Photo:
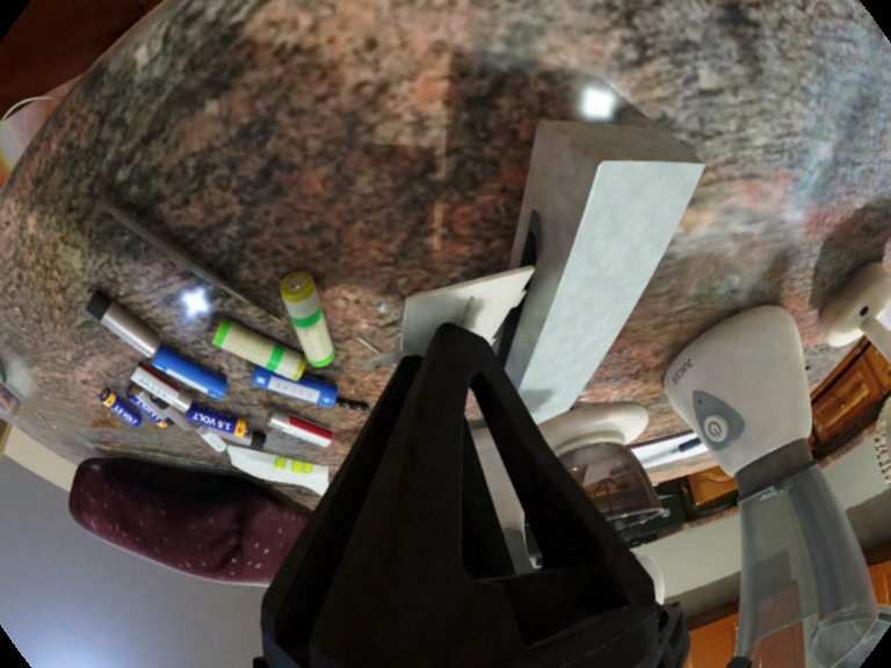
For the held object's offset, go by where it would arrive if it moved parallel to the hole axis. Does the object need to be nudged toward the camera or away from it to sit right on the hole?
Toward it
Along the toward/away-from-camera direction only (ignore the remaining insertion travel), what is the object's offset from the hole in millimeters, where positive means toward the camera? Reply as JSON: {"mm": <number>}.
{"mm": -2.6}
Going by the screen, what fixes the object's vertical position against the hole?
Bring it higher
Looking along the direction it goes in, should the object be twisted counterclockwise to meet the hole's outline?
Yes.
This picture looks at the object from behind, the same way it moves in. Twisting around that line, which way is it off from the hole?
Clockwise.
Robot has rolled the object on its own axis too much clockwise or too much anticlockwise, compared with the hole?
clockwise
